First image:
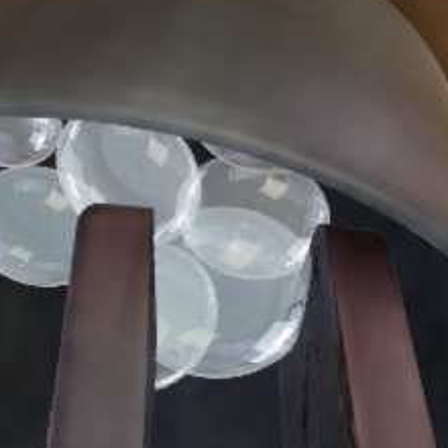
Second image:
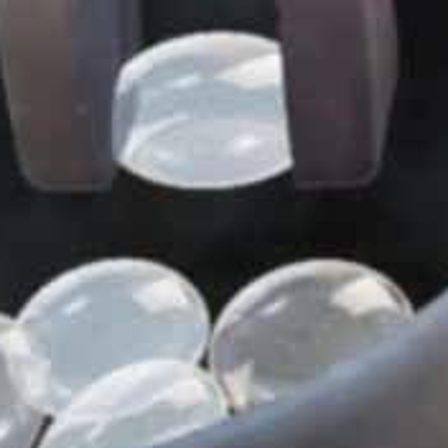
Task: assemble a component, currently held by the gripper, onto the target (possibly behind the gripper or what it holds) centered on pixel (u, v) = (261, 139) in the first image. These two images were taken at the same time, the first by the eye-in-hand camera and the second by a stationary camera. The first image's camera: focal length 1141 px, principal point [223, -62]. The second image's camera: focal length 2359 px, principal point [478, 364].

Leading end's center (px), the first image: [217, 266]
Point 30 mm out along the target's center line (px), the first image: [226, 379]
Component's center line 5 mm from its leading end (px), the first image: [219, 304]
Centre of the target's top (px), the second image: [296, 295]
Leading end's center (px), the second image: [218, 149]
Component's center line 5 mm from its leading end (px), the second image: [213, 95]
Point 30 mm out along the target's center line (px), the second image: [207, 12]
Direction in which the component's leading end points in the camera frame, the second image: [0.03, 0.84, 0.53]
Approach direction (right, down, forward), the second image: [0.19, 0.75, 0.64]
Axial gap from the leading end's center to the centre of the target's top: 17.3 mm
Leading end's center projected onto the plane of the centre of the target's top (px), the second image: [269, 305]
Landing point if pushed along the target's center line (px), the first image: [239, 140]

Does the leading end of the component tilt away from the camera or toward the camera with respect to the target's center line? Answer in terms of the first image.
Away

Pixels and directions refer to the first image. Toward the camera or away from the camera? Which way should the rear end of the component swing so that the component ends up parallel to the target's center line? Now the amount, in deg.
Away, 8°

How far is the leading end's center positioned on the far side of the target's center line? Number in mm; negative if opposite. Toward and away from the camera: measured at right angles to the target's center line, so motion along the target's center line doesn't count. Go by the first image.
0.8

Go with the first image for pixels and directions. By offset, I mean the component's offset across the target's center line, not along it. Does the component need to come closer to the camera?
Yes.

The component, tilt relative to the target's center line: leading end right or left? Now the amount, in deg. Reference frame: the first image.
Left, 9°

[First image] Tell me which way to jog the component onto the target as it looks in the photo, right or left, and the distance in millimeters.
Right, 2.4 millimeters

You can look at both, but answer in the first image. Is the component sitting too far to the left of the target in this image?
Yes
